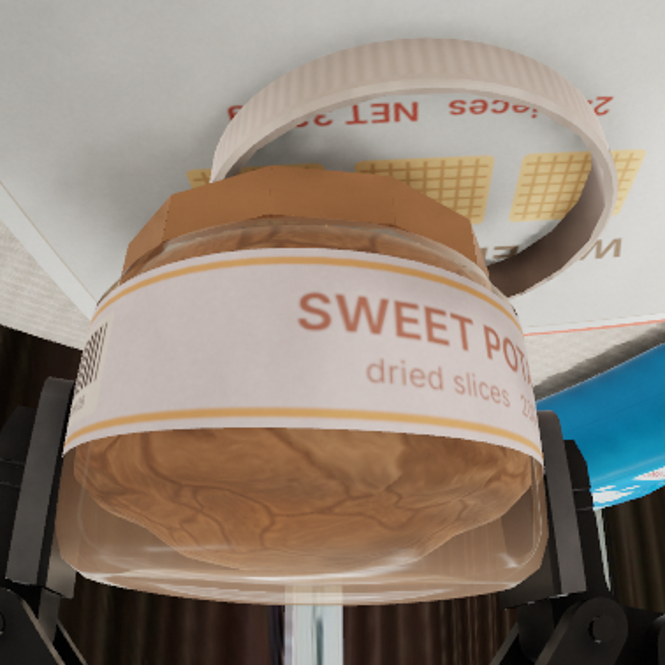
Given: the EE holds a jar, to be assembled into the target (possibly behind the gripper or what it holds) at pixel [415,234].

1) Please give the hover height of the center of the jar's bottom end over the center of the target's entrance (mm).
4.9
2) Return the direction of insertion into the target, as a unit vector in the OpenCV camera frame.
[0.01, -0.79, 0.61]
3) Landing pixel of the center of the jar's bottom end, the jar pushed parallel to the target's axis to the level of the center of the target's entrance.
(307,266)
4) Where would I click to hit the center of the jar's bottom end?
(307,286)
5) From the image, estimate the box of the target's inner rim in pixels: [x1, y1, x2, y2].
[222, 94, 604, 319]
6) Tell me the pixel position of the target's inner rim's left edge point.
(222,241)
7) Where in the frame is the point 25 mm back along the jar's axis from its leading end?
(304,397)
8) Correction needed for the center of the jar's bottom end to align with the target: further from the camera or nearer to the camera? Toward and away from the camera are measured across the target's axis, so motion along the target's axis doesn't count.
Nearer
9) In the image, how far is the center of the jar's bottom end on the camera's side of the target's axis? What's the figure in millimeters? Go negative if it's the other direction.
-10.9
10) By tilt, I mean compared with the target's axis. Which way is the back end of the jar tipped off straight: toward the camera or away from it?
The back end is tipped toward the camera.
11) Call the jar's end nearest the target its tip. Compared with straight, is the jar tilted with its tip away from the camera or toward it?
It's tilted with its tip away from the camera.
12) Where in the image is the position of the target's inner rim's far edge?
(406,319)
